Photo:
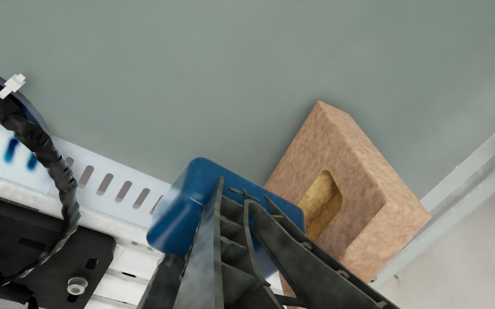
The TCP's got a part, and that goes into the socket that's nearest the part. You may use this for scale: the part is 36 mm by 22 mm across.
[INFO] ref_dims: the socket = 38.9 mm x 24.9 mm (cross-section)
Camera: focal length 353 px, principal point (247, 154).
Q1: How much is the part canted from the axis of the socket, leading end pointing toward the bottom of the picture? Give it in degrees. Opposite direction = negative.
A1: 8.9

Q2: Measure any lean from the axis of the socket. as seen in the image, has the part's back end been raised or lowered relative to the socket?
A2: it's been raised.

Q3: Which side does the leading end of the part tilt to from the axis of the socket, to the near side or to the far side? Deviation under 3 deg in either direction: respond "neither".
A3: neither

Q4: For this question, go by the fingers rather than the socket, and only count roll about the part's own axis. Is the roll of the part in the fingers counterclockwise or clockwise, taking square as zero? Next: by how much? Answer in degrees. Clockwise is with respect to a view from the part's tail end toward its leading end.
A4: 11.0 deg clockwise

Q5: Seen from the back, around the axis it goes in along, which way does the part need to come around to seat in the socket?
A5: Counterclockwise

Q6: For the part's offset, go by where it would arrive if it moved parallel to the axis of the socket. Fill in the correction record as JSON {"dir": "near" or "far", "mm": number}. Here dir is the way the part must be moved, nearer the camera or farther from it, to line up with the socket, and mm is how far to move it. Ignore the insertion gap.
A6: {"dir": "far", "mm": 7}

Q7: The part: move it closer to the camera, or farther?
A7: Farther

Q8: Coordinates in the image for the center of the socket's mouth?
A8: (310, 215)

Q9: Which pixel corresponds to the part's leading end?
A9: (281, 250)

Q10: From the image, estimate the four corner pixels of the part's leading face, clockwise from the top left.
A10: (258, 249), (306, 210), (311, 252), (256, 290)

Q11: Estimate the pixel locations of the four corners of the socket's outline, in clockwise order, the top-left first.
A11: (325, 165), (346, 202), (294, 267), (282, 226)

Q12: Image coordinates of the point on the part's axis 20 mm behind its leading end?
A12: (238, 231)

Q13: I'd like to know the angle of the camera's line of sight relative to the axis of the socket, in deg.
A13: 57.9

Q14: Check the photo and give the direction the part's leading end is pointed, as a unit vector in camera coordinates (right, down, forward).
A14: [0.83, 0.46, 0.32]

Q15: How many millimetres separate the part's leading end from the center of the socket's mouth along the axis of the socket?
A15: 13 mm

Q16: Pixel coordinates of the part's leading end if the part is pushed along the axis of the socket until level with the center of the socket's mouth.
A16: (309, 258)

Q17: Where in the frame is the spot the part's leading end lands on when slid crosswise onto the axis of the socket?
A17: (284, 207)
